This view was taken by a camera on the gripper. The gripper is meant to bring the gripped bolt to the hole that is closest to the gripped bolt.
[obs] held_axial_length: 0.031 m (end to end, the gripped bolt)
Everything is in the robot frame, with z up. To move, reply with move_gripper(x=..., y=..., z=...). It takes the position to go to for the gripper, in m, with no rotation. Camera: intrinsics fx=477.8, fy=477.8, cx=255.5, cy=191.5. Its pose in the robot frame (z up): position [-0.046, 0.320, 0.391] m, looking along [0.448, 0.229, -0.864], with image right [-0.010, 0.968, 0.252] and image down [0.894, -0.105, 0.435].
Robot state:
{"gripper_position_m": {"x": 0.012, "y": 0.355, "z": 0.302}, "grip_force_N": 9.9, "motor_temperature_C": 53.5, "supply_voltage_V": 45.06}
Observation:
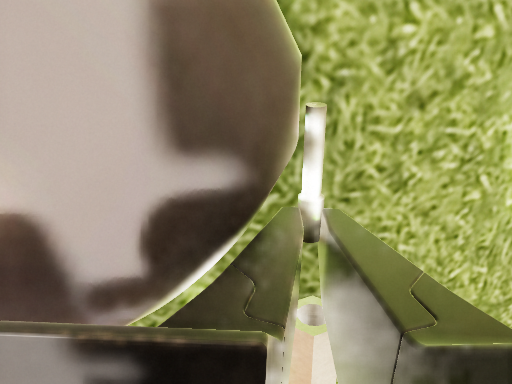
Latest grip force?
9.9 N
